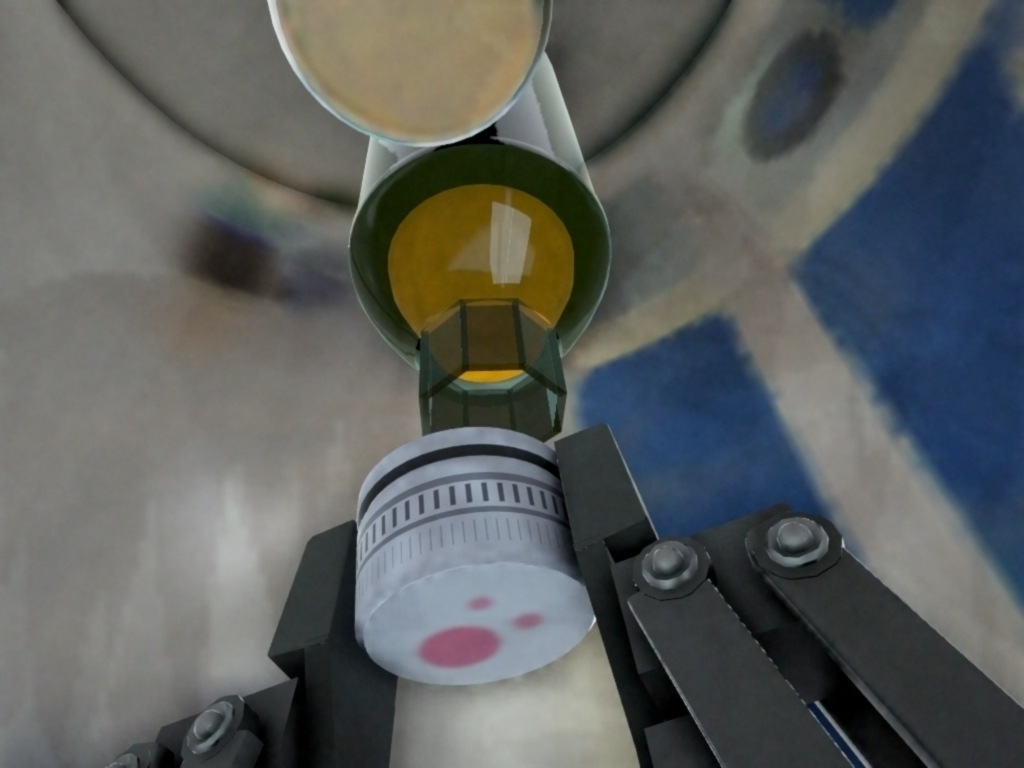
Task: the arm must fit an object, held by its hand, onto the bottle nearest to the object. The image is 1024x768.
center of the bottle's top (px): [493, 415]
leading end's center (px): [467, 503]
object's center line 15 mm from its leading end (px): [478, 603]
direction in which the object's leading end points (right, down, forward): [-0.14, -0.65, 0.75]
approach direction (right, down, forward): [-0.07, -0.72, 0.69]
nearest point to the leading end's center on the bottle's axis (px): [499, 502]
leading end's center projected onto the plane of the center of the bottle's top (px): [465, 416]

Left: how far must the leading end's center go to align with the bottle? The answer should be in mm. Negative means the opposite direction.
-4.3

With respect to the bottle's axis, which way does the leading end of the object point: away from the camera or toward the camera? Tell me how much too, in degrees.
away, 5°

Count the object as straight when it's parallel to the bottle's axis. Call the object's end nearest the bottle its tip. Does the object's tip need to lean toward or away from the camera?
It needs to lean toward the camera.

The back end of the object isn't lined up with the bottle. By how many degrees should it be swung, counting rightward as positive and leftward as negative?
-4°

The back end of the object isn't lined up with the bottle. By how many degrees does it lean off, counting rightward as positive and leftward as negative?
+4°
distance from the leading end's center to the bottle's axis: 4.3 mm
